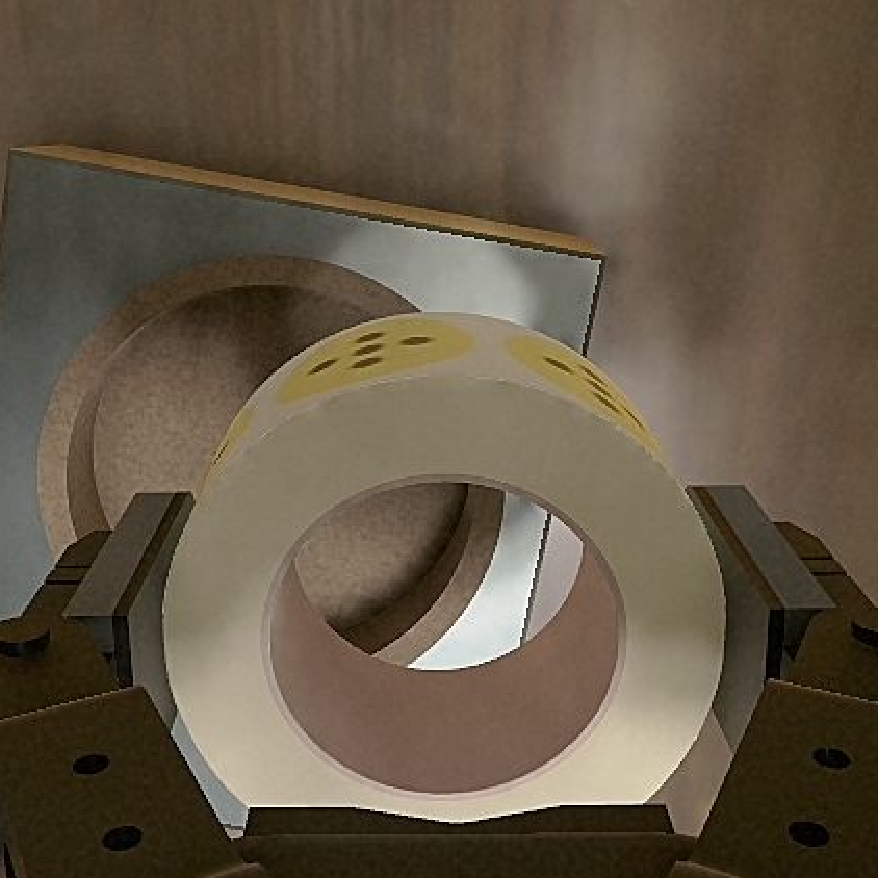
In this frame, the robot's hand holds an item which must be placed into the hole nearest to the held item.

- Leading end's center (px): (437, 540)
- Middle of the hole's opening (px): (270, 488)
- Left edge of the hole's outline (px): (68, 451)
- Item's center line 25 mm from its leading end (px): (442, 633)
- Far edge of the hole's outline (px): (238, 674)
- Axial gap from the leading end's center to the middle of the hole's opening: 37.4 mm
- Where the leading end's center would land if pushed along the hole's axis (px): (433, 461)
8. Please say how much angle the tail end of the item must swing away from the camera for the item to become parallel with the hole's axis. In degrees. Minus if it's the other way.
-5
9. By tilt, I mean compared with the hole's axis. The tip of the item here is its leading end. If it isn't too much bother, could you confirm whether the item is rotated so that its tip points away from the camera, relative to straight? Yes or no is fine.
No
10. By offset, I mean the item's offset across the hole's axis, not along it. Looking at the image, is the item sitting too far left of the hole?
No
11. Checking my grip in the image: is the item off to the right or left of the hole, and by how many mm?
Right, 25.7 mm
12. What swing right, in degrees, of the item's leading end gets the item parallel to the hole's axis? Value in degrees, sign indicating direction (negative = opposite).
1
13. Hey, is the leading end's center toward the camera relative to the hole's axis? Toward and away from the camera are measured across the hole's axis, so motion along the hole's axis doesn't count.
Yes
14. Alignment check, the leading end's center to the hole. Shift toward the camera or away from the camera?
Away
